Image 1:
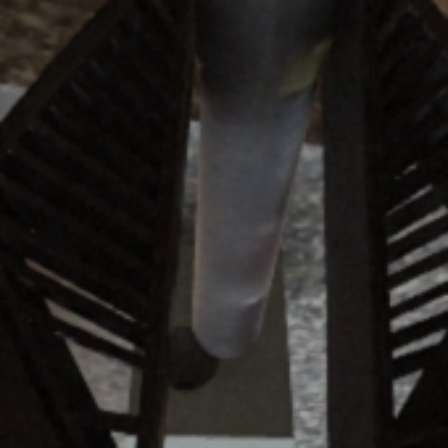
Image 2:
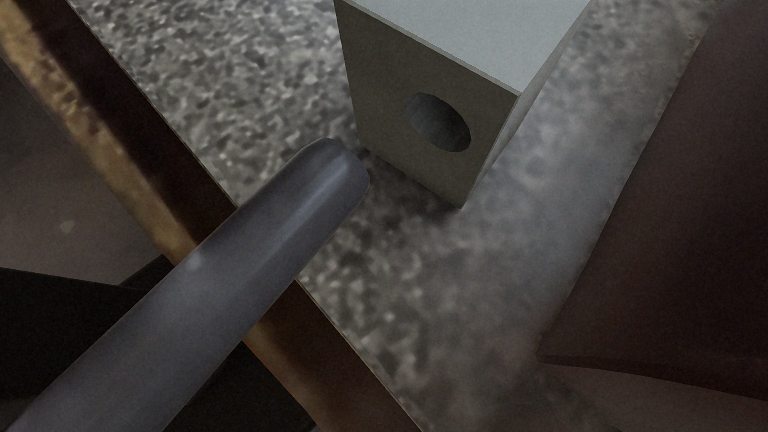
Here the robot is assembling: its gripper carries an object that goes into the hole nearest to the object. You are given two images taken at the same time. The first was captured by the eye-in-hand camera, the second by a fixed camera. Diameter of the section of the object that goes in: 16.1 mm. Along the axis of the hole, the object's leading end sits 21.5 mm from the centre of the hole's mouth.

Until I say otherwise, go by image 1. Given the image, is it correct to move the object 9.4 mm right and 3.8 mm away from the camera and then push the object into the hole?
Not yet. That move goes the wrong way. Swing the object's tail end 8° away from the camera, pivoting on its leading end. Move the object 9.4 mm left and 3.8 mm away from the camera. Then slide it straight in.
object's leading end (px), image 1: (225, 328)
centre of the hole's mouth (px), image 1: (185, 357)
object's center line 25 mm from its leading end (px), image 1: (231, 282)
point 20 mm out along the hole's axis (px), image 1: (187, 315)
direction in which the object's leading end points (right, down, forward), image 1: [-0.06, 0.63, 0.77]
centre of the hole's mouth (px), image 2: (436, 124)
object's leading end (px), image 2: (343, 163)
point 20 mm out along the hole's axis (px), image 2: (384, 190)
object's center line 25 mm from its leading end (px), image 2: (256, 254)
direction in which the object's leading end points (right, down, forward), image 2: [0.59, -0.71, 0.37]
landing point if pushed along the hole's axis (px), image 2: (404, 92)
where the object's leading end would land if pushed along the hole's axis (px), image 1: (221, 373)

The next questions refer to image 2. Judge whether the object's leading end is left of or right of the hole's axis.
left

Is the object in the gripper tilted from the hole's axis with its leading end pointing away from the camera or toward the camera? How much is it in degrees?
7° away
